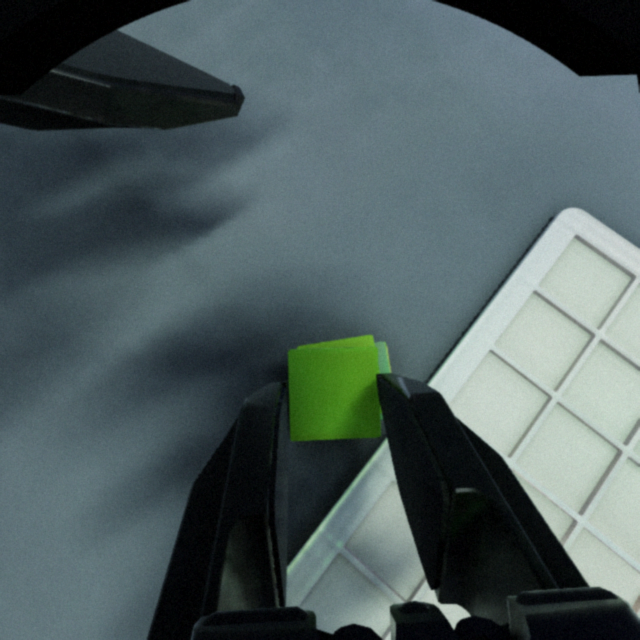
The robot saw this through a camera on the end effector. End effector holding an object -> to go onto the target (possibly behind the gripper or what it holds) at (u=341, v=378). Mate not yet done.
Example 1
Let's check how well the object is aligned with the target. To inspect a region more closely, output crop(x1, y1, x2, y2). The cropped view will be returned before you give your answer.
crop(210, 310, 450, 550)
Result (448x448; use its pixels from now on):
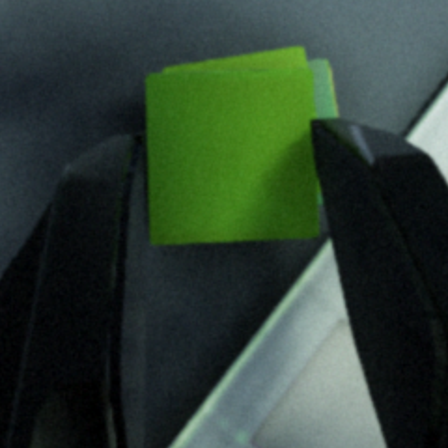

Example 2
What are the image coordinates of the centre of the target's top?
[245, 128]

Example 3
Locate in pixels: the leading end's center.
[230, 152]

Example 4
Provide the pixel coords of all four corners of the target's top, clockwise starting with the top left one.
[161, 67], [303, 44], [332, 191], [183, 216]

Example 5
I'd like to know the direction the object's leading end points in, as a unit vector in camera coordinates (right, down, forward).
[-0.04, 0.03, 1.00]

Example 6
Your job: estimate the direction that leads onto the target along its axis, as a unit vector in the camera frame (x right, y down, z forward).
[0.00, 0.19, 0.98]

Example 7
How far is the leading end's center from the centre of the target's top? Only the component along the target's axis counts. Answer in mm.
Can't tell exactly from nearly end-on: roughly 2 to 16 mm. A look from the side would settle it.

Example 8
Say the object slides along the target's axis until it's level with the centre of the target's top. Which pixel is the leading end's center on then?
[228, 152]

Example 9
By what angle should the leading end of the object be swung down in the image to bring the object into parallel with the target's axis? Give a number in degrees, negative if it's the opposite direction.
9

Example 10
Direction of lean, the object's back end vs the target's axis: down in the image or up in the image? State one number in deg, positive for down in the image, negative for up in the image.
9

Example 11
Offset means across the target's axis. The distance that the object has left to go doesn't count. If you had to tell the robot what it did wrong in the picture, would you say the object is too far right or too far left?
I'd say it's too far left.

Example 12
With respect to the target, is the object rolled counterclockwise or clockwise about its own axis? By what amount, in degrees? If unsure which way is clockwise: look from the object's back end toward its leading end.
clockwise, 7°

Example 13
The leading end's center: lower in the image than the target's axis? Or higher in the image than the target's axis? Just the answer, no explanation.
lower
